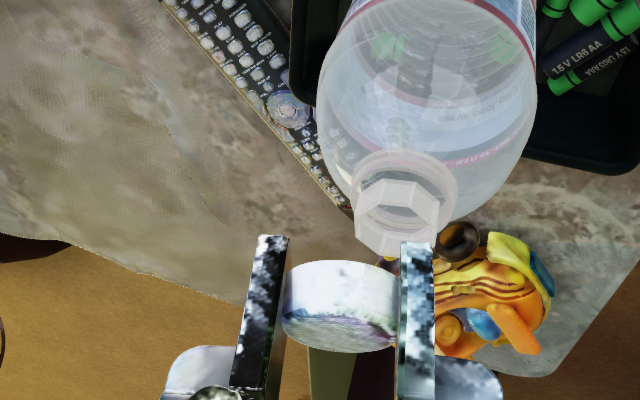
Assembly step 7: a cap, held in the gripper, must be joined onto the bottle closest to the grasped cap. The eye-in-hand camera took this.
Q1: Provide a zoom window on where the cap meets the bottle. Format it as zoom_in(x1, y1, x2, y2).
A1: zoom_in(180, 100, 470, 390)
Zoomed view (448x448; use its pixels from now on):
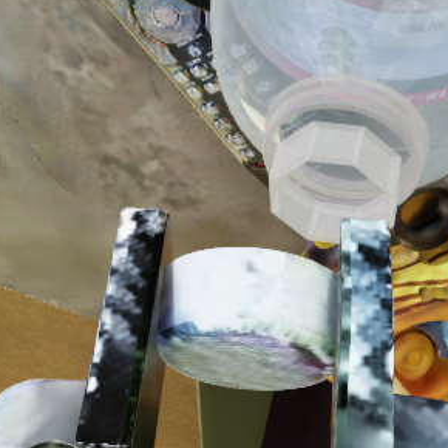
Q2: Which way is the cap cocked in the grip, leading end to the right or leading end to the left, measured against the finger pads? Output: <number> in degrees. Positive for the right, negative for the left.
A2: 0
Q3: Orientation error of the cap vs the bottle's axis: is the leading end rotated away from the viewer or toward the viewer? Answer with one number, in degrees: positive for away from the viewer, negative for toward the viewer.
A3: -13
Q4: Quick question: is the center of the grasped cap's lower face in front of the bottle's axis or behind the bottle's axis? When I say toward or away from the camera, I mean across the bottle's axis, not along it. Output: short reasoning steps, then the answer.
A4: Leading end at (253, 288), bottle at (331, 201)
Gap along the axis ≈ 23.6 mm
Pushed straight on, it lands at (285, 171)
Its miss has a component of 18.2 px toward the viewer
Scale that way ≈ 4.27 px/mm
Offset = 18.2 / 4.27 = 4.3 mm
Answer: In front
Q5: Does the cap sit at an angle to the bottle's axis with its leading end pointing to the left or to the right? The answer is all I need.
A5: Left
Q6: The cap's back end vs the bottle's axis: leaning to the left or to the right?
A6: Right
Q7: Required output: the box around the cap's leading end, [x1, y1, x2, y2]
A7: [159, 246, 348, 324]
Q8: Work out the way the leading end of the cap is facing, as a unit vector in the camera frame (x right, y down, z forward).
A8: [0.10, -0.85, 0.52]
